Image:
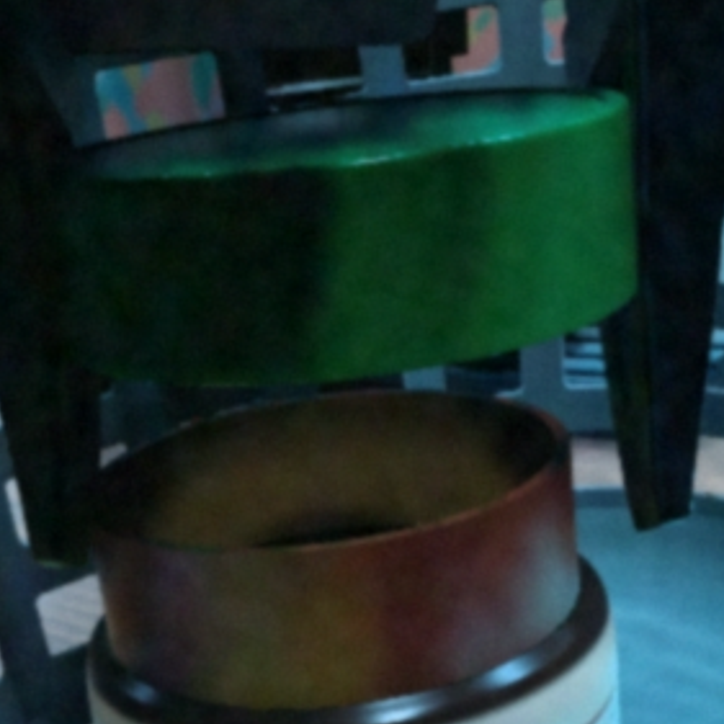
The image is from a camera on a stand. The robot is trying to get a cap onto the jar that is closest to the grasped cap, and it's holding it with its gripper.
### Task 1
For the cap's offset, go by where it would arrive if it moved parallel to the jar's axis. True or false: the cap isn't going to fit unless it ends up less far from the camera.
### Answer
True
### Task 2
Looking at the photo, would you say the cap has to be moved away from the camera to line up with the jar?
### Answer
No
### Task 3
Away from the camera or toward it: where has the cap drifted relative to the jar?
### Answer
Away from it
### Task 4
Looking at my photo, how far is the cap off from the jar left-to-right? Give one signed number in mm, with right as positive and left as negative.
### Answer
+4.8 mm
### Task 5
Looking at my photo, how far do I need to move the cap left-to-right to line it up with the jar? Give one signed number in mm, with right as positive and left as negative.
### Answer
-4.8 mm
